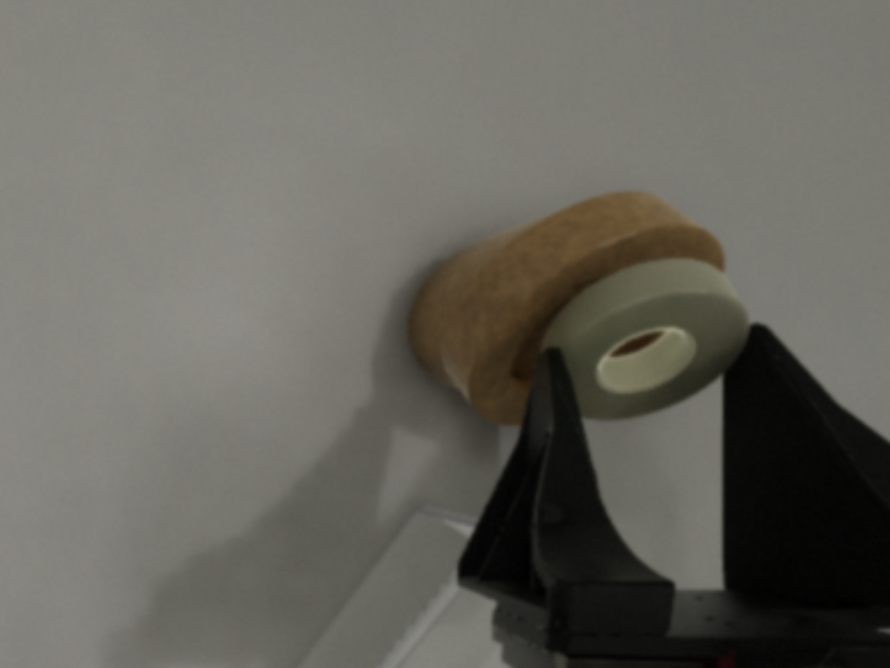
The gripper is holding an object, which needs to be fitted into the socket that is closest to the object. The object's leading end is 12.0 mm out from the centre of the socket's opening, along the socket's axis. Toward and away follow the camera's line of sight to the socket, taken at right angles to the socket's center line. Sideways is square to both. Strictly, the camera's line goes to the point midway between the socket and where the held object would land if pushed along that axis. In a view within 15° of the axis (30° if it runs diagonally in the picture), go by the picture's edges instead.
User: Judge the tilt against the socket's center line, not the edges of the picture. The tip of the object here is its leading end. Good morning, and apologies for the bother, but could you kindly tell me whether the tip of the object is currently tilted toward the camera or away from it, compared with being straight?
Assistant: Away

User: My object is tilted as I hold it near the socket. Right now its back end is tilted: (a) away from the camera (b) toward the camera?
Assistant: b

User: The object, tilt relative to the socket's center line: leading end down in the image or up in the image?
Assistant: Up

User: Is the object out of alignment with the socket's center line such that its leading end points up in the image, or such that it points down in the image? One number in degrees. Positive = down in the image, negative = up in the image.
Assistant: -11

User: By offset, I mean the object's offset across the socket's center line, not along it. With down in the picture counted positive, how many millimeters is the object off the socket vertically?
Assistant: -9 mm

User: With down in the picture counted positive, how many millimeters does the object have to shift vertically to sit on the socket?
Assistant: 9 mm

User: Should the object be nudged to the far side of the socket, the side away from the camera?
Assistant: Yes

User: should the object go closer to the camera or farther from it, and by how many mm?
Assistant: farther from the camera, 8 mm

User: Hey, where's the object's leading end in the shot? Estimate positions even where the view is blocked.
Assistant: (629, 327)

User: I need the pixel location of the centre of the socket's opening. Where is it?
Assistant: (588, 339)

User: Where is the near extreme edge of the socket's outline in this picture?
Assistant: (555, 307)

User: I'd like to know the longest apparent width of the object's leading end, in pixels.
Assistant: 203 px

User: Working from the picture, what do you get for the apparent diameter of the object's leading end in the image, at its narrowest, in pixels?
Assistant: 111 px

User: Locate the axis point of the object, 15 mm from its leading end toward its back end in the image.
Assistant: (641, 356)

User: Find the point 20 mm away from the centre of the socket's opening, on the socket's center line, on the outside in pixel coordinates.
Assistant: (622, 374)

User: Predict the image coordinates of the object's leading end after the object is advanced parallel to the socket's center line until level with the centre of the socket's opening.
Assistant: (607, 307)
